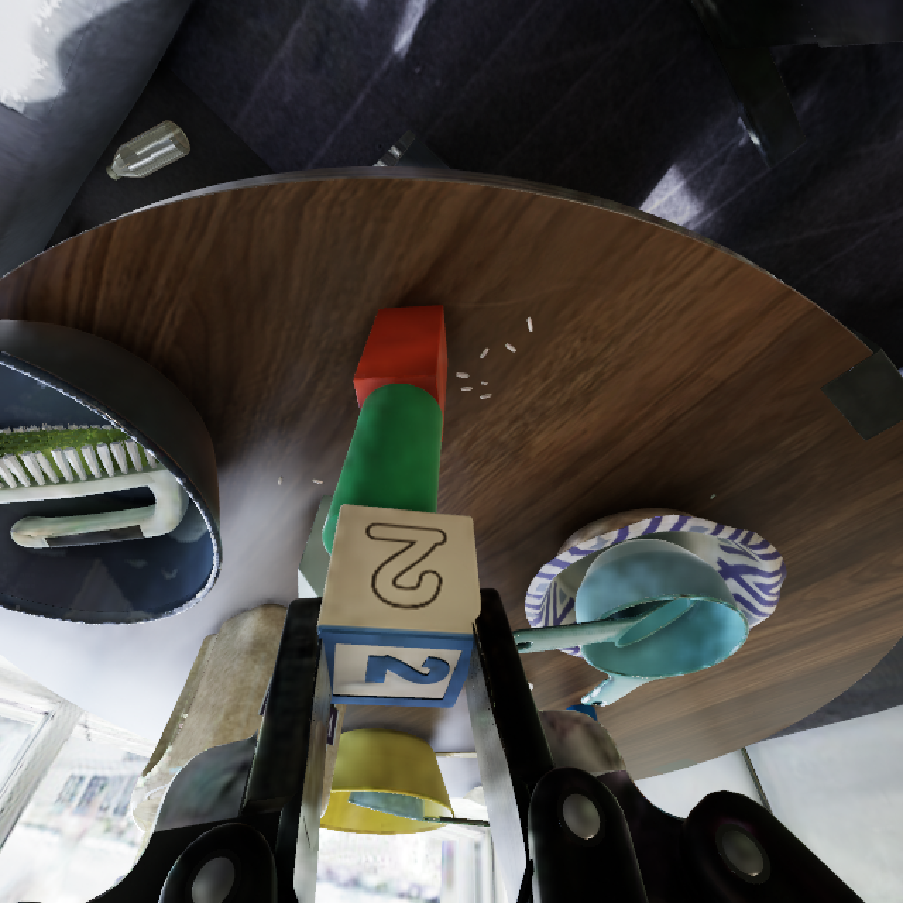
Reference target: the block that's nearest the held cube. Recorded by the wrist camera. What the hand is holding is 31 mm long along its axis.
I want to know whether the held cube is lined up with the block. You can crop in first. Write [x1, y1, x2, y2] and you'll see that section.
[180, 410, 500, 730]
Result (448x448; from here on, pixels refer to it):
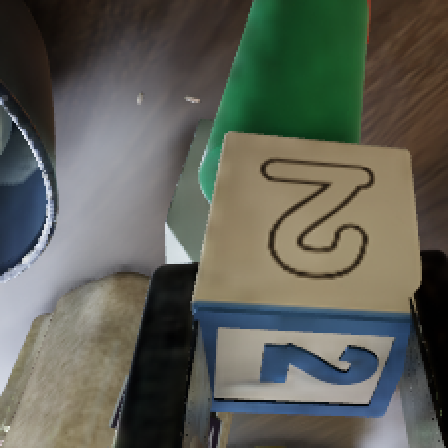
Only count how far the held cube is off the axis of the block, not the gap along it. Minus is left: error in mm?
5.9 mm
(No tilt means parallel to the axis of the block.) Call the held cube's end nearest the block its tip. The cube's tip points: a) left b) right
a
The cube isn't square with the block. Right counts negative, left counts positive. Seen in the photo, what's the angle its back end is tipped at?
-4°
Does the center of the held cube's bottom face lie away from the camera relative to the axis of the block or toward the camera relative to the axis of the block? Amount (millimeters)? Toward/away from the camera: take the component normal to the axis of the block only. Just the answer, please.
Toward, 3.2 mm
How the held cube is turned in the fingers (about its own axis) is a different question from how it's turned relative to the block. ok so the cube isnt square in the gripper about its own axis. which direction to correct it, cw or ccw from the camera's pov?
ccw
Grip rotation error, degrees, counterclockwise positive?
-6°
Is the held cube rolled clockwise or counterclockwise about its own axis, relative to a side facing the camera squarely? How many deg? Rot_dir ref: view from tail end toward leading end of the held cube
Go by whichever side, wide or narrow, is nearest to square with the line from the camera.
Clockwise, 5°
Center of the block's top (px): [276, 191]
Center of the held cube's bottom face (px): [309, 195]
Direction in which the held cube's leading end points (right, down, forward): [-0.04, -0.64, 0.77]
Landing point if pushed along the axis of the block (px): [310, 185]
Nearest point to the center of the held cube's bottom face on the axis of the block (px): [275, 202]
